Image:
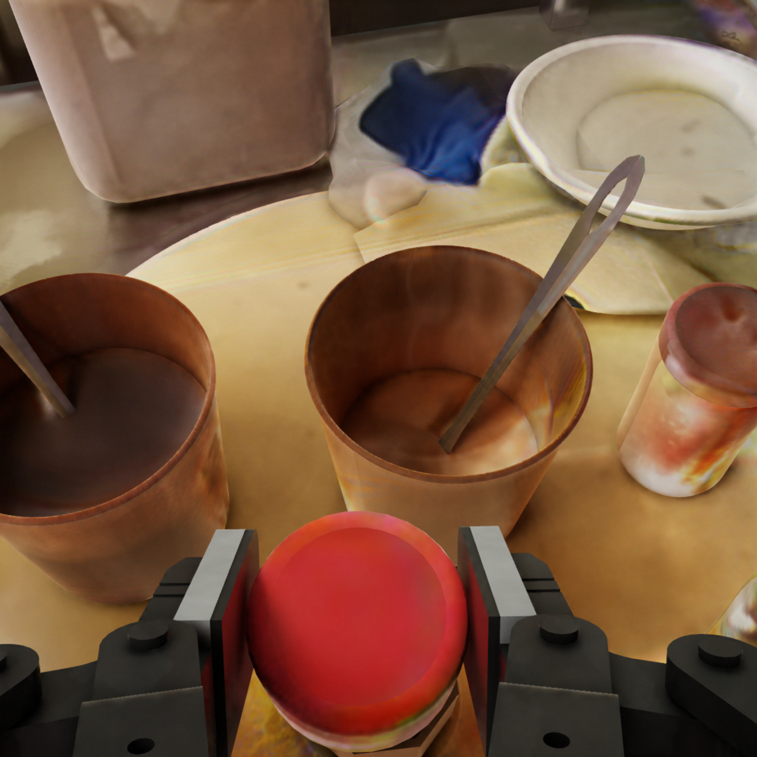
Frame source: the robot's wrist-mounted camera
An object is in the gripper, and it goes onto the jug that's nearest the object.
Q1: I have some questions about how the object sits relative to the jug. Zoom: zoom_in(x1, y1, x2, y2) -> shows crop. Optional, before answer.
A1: zoom_in(210, 377, 590, 757)
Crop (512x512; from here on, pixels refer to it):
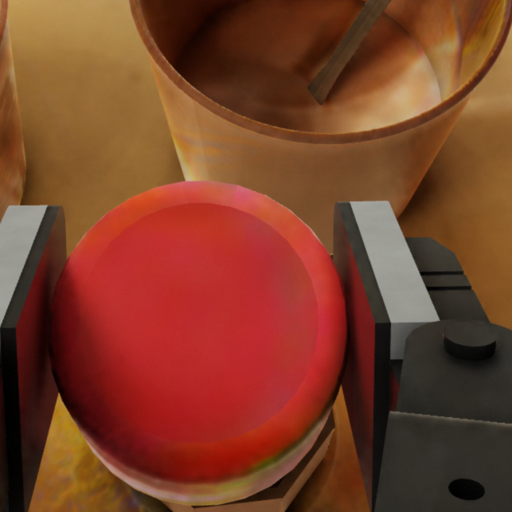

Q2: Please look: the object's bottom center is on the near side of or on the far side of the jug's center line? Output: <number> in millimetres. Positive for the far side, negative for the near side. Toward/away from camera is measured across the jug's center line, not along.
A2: 2.3

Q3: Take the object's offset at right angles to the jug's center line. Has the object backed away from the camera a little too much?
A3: Yes
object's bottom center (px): (201, 360)
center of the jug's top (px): (227, 394)
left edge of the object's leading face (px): (65, 364)
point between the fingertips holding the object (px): (199, 291)
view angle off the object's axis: 13°
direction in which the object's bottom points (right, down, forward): [-0.01, 0.50, 0.87]
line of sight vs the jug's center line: 15°
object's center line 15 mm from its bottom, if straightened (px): (199, 322)
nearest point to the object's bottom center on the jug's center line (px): (227, 377)
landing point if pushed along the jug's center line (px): (202, 377)
